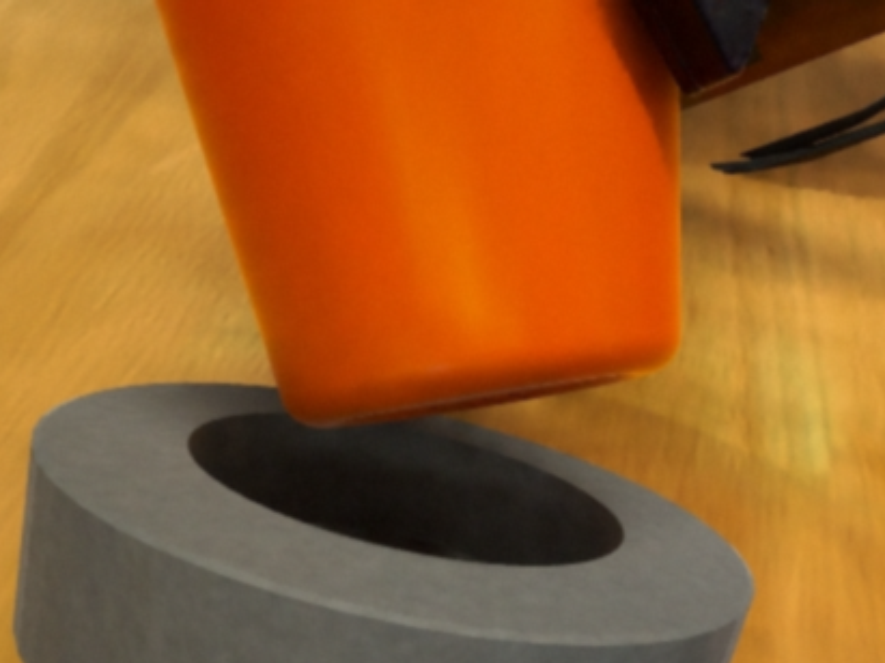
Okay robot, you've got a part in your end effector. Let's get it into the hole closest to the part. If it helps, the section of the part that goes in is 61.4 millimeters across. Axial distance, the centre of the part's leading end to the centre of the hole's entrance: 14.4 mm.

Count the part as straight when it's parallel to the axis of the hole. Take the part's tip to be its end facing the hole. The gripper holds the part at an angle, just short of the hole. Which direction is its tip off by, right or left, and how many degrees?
Right, 23 degrees
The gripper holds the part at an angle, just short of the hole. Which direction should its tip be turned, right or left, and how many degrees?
Left, 23 degrees
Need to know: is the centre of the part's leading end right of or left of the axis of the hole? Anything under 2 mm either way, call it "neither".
right
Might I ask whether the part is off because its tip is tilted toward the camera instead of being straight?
Yes
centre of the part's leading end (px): [485, 401]
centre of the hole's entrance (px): [412, 477]
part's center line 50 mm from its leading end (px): [428, 47]
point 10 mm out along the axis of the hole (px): [426, 414]
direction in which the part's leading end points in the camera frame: [0.16, 0.98, 0.08]
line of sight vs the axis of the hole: 75°
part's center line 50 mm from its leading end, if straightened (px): [576, 28]
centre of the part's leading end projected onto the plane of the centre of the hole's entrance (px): [462, 494]
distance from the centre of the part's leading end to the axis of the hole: 8.4 mm
